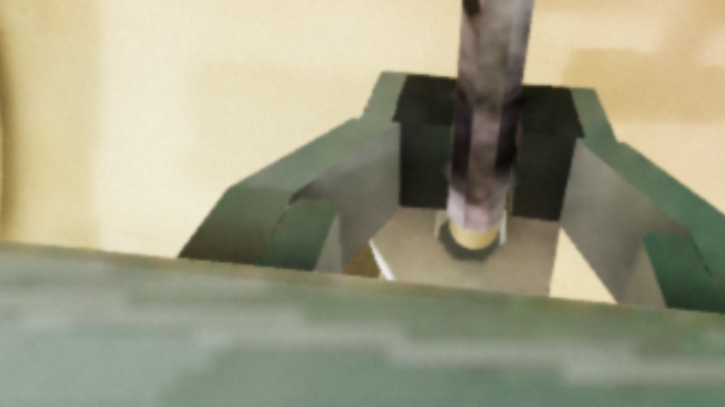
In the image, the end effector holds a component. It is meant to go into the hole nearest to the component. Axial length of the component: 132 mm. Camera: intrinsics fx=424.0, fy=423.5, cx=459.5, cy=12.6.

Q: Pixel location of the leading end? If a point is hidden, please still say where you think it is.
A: (473, 229)
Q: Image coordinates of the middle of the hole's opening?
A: (470, 222)
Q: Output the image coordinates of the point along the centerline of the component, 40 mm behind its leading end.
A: (490, 66)
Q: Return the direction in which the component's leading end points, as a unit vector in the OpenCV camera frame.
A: [-0.06, 0.91, 0.41]
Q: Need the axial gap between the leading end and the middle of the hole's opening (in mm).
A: 1.8 mm
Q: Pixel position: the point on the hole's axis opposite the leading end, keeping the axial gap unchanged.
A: (470, 219)
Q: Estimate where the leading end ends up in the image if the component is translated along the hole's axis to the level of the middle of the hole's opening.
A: (472, 232)
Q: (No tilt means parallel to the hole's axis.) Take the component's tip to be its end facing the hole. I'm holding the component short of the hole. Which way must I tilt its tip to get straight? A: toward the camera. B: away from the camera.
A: B
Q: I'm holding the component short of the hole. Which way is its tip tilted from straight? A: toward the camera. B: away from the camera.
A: A
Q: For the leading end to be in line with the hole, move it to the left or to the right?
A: left
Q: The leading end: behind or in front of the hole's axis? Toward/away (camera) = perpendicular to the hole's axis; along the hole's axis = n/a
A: in front
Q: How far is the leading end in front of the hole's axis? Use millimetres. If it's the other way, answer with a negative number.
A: 2.0
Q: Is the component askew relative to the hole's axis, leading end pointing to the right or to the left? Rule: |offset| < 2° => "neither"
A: neither
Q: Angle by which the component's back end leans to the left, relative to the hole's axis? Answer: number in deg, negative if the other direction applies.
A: -1
